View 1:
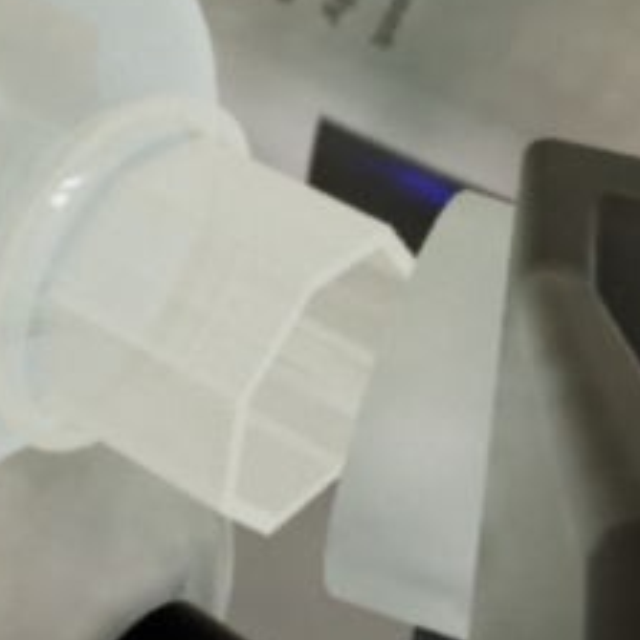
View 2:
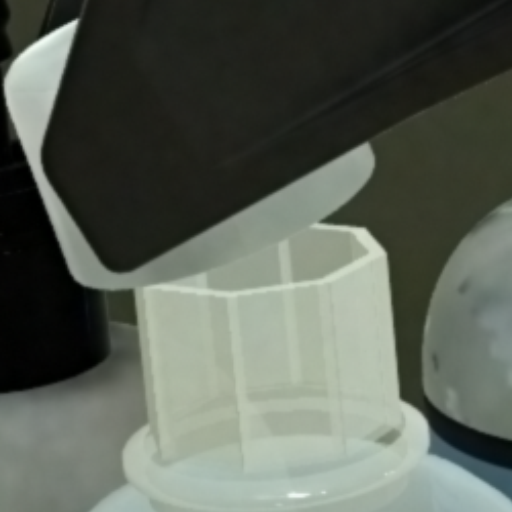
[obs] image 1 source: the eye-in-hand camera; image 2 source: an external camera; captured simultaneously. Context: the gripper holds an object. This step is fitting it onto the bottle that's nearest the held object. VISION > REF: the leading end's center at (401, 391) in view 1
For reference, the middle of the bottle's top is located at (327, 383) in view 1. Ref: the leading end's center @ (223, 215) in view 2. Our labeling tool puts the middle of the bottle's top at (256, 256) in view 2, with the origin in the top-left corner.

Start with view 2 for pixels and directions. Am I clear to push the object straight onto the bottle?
Not yet. Swing the object's tail end 15° right and 2° farther from the camera, pivoting on its leading end. Move the object 3 mm right. Then push it straight on.
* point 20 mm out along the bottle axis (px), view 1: (583, 523)
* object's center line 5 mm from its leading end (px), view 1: (470, 414)
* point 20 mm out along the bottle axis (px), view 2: (235, 39)
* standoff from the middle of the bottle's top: 4 mm
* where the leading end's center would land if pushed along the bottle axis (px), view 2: (228, 261)
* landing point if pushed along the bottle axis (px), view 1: (349, 364)
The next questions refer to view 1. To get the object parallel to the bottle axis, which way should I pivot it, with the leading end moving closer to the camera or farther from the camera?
farther
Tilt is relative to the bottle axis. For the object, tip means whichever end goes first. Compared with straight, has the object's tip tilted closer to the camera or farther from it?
Closer to the camera.
